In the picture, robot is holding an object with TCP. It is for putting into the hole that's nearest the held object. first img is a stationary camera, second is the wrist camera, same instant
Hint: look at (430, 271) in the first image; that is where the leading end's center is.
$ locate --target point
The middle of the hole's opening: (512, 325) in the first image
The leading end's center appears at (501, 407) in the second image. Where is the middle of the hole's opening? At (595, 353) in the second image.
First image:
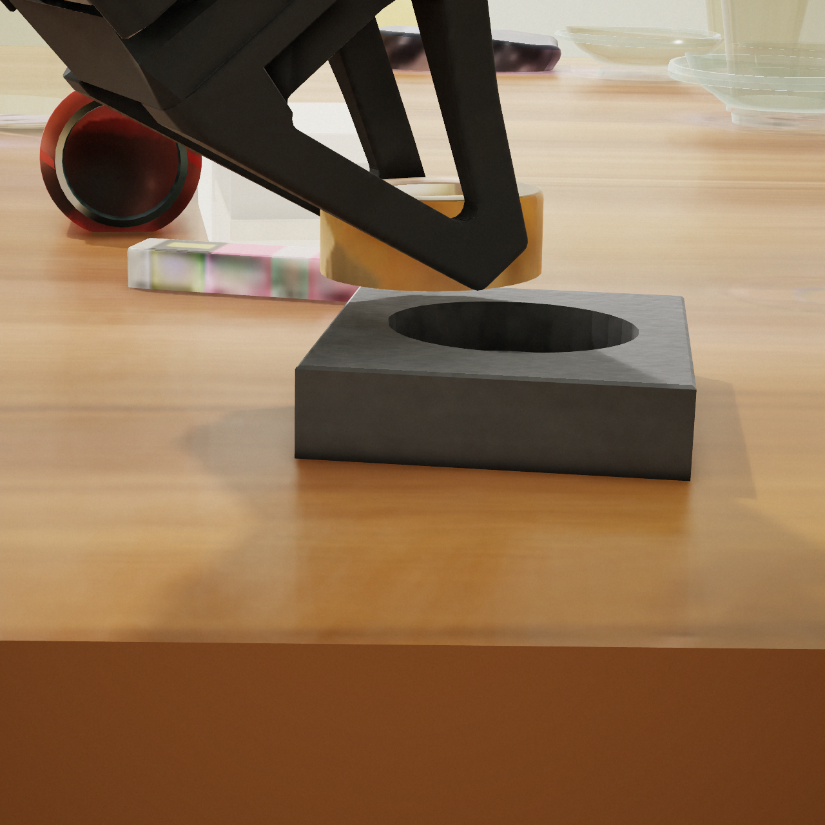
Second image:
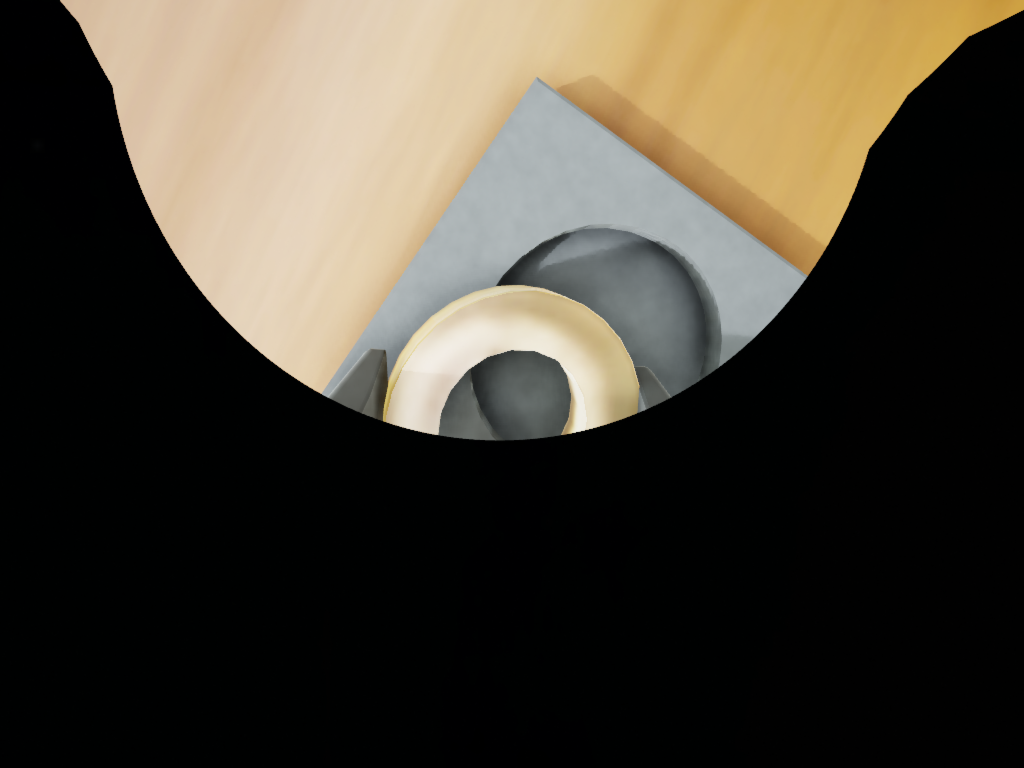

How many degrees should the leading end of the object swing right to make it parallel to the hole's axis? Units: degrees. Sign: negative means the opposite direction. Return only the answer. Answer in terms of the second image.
0
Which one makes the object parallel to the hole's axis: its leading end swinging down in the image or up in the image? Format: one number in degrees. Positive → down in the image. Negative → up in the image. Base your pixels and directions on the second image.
2
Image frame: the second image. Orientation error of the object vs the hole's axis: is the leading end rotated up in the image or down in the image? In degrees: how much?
up, 2°
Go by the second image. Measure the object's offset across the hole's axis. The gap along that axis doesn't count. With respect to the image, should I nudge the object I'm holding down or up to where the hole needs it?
up
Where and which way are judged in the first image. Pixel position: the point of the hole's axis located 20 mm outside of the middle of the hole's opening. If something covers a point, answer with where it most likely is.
(515, 228)
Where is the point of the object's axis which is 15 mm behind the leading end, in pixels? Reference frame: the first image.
(430, 200)
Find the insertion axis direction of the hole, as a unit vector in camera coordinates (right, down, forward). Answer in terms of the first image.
[-0.02, 0.96, 0.27]
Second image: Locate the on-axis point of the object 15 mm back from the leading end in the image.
(502, 422)
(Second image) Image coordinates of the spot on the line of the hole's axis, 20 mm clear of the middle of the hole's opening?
(611, 362)
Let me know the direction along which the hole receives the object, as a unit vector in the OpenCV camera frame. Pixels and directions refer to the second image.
[-0.03, -0.12, 0.99]
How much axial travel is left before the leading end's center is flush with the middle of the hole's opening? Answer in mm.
9 mm
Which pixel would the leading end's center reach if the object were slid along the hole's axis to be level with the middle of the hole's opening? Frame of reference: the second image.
(500, 400)
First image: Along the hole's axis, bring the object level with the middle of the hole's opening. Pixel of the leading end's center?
(429, 311)
